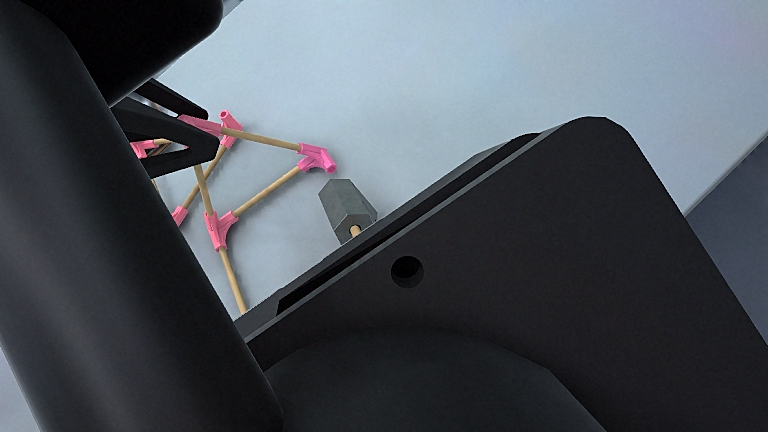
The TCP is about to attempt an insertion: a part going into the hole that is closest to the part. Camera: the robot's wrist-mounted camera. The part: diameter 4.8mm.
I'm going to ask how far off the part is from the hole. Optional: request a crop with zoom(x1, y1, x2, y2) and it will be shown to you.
zoom(300, 160, 400, 260)
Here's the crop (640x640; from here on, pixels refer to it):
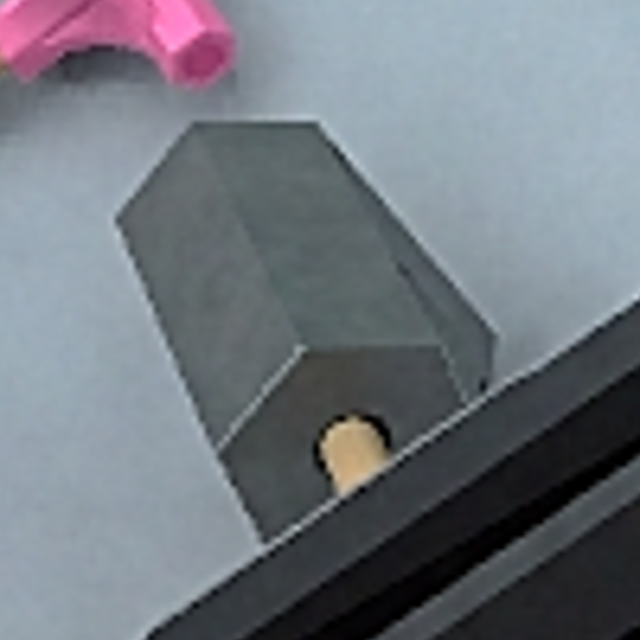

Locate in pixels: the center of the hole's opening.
[352, 448]

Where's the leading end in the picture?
[349, 442]

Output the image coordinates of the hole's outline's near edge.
[338, 419]

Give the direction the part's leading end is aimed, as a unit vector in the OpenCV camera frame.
[-0.31, -0.49, 0.82]

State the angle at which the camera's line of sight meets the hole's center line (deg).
41

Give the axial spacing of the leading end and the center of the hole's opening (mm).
2.5

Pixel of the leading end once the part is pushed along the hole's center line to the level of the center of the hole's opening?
[340, 424]

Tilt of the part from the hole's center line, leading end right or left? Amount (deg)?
Unclear from this view: somewhere between 6° left and 33° right. A closer look or another angle would help.

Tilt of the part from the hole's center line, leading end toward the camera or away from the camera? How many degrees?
Unclear from this view: probably between 26° toward and 12° away. A closer look or another angle would help.

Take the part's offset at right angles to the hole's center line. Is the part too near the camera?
Yes

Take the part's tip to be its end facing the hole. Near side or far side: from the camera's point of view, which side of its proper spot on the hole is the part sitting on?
Near side
